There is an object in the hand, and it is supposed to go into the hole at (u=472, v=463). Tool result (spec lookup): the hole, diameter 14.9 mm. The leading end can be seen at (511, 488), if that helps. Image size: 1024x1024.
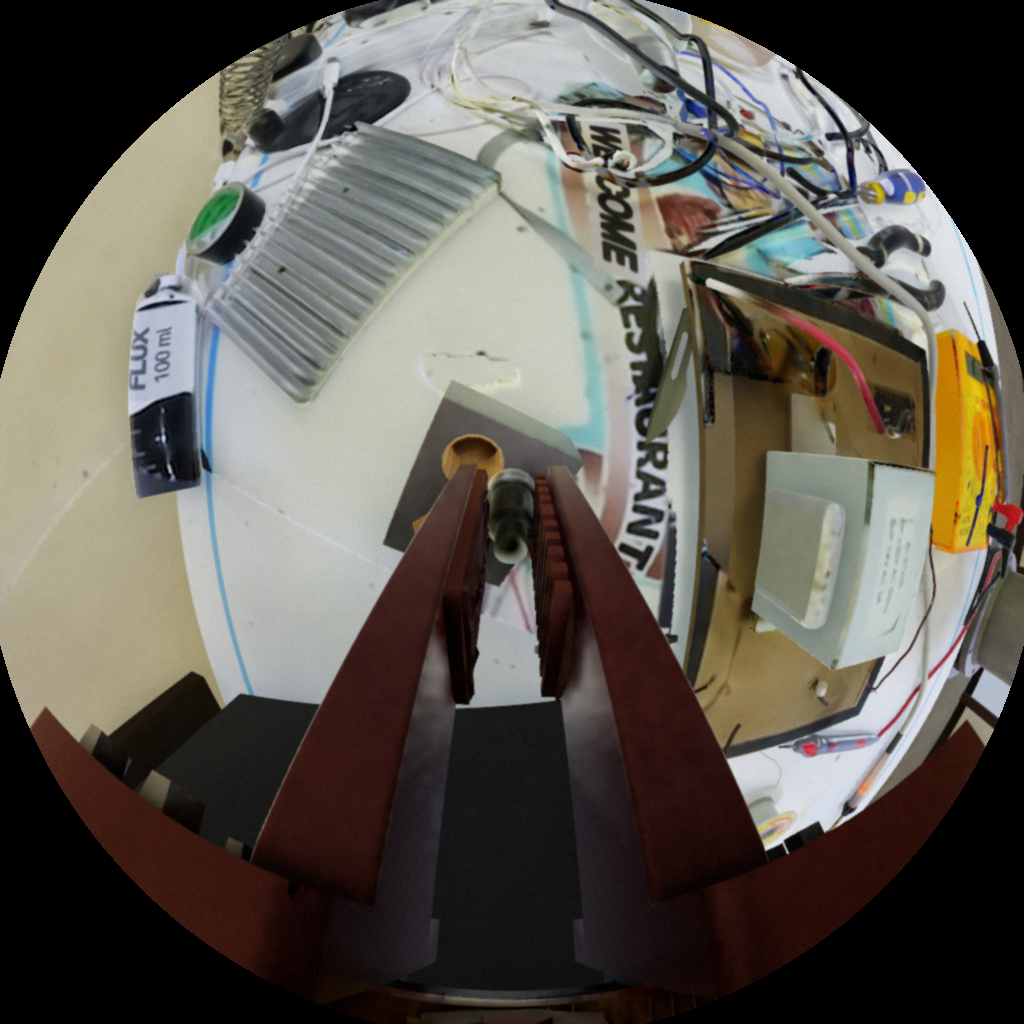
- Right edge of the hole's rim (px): (501, 463)
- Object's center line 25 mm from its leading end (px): (510, 542)
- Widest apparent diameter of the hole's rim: 58 px
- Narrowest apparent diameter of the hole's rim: 51 px
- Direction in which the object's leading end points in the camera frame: [0.01, -0.49, 0.87]
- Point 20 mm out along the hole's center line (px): (469, 503)
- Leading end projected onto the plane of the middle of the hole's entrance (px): (511, 484)

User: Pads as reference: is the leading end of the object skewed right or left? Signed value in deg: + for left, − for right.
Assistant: -0.3

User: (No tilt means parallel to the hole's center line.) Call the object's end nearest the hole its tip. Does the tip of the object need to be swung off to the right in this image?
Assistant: No.

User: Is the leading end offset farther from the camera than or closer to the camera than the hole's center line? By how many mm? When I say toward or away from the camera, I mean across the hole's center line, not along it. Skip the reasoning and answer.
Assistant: Farther, 6.3 mm

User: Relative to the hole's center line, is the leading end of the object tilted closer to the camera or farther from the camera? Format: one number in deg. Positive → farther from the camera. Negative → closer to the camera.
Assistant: +3.1

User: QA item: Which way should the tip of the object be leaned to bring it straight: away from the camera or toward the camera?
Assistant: The tip should be leaned 3.1° toward the camera.
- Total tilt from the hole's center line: 4.7°
